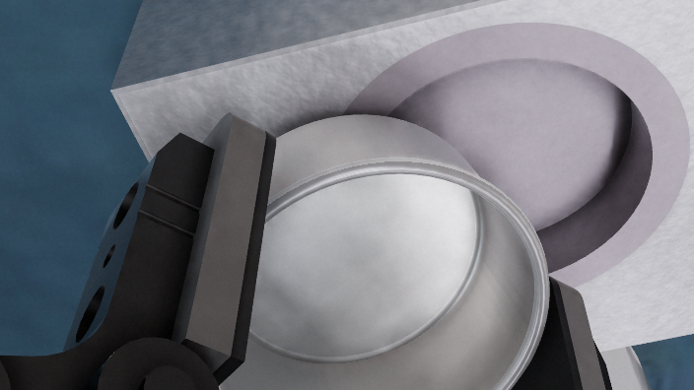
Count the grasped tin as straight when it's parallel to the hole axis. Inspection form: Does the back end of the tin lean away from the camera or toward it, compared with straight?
The back end leans 11.9° toward the camera.
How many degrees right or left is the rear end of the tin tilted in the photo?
11.5° right.
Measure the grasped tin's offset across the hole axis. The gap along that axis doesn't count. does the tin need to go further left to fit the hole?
no
